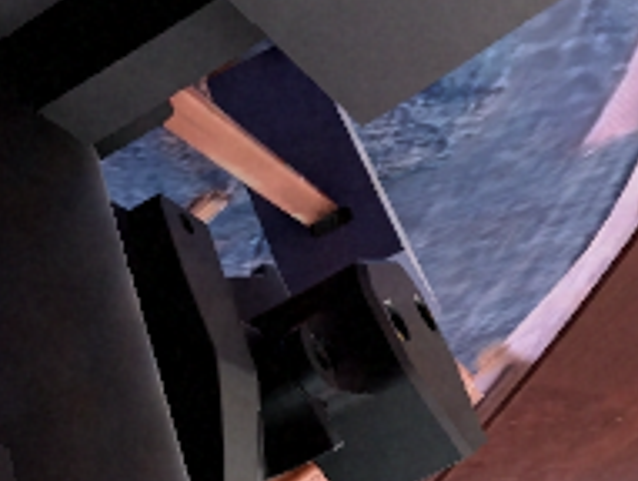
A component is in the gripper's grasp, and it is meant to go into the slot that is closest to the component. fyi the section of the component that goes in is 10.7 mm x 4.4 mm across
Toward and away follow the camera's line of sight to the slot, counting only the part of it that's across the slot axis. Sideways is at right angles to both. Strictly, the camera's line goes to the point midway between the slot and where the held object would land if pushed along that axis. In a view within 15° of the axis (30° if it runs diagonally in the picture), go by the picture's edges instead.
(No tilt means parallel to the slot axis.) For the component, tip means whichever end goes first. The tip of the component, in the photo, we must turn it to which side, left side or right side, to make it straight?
left

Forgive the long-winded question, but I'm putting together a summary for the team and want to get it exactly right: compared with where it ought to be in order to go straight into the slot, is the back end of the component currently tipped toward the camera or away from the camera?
Toward

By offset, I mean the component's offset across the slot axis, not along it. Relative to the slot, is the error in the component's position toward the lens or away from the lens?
Away from the lens

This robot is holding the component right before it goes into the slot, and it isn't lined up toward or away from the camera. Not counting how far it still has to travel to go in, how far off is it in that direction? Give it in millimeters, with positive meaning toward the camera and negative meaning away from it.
-2.1 mm
